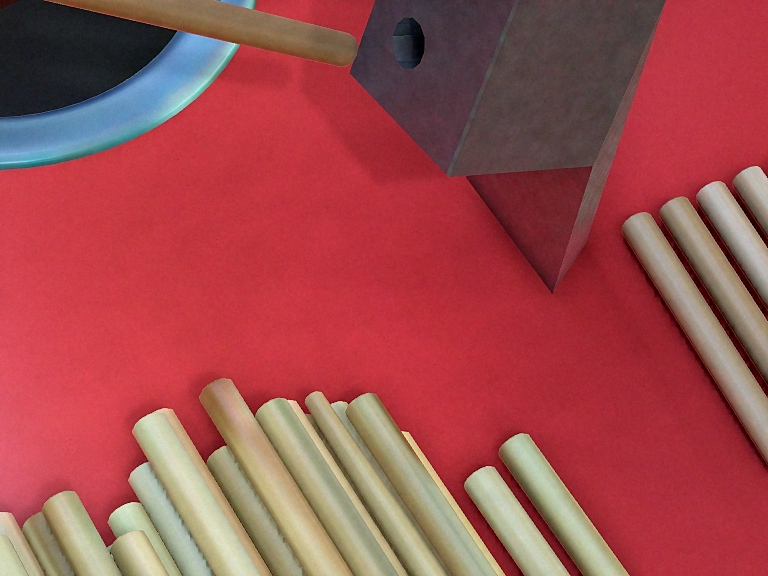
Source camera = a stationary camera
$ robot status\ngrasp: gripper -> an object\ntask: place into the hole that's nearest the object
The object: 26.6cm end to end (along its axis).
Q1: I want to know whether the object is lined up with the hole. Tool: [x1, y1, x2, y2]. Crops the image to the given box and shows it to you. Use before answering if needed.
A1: [180, 0, 510, 330]
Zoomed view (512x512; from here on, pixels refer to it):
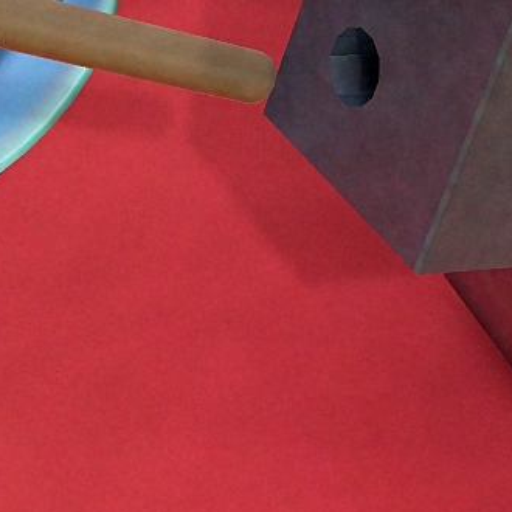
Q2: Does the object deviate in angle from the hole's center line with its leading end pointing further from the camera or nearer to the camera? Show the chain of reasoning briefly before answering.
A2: If it were straight, the object would be seen about 53° from end-on
It's seen about 35° from end-on
Its tail end leans 53 - 35 = 18° nearer to the camera, so its leading end points further from the camera
=> further
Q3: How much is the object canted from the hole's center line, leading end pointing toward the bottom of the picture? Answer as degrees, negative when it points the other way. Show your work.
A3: Leading end at (256, 78)
30 mm back along its center line: (111, 43)
If it were straight, that would be at (53, 83)
The difference has a component of 38.2 px toward the top of the picture
At about 8.53 px/mm, that's 38.2 / 8.53 = 4.5 mm
Its tail end leans asin(4.5 / 30) = 9° that way, so its leading end points toward the bottom of the picture
=> 9
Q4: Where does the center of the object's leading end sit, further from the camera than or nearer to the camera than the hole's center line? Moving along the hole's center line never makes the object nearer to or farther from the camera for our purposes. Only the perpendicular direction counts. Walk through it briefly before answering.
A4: Leading end at (256, 78), hole at (354, 67)
Gap along the axis ≈ 8.7 mm
Pushed straight in, it lands at (311, 76)
Its miss has a component of 43.6 px further from the camera
Scale that way ≈ 4.91 px/mm
Offset = 43.6 / 4.91 = 8.9 mm
=> further
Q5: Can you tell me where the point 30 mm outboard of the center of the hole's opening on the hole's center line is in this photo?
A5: (155, 72)
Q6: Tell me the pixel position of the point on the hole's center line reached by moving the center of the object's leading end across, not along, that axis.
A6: (299, 68)
